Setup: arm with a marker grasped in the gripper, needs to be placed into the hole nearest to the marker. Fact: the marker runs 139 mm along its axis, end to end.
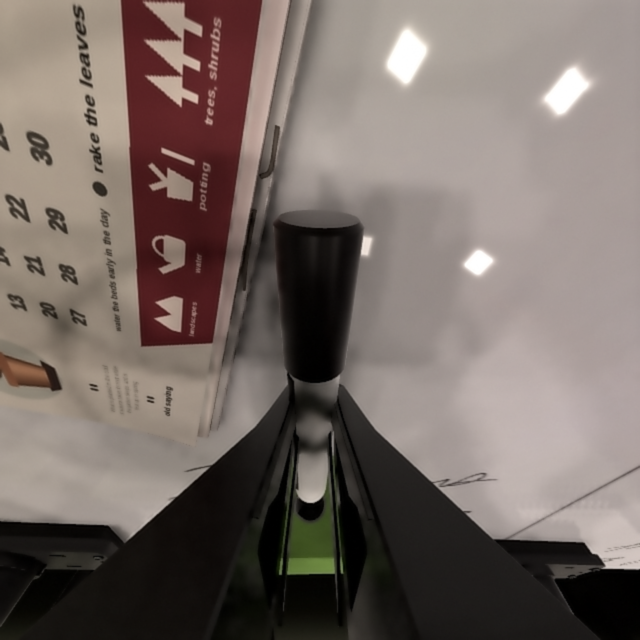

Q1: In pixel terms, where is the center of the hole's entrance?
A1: (309, 503)

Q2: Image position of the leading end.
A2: (310, 485)

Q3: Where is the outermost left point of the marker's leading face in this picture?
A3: (295, 485)

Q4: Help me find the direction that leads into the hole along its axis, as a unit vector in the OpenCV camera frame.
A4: [-0.04, 0.83, 0.55]

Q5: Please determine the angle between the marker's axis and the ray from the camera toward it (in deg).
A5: 20

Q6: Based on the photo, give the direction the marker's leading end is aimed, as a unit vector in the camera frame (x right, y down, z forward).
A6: [-0.04, 0.82, 0.58]

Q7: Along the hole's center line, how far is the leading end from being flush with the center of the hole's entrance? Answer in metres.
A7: 0.0317 m

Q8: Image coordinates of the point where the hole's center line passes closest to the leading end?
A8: (310, 480)

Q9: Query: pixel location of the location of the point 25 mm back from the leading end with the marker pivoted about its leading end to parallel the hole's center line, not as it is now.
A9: (311, 462)

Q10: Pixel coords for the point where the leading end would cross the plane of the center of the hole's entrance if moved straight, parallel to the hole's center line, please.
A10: (309, 508)

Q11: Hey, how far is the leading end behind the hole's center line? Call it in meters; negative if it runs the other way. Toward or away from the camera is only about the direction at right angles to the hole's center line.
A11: -0.0024

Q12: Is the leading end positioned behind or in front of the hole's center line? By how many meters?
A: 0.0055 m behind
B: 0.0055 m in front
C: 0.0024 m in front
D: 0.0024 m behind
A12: C

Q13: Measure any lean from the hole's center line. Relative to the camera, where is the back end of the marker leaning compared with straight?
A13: Toward the camera

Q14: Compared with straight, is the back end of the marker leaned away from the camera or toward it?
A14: Toward the camera
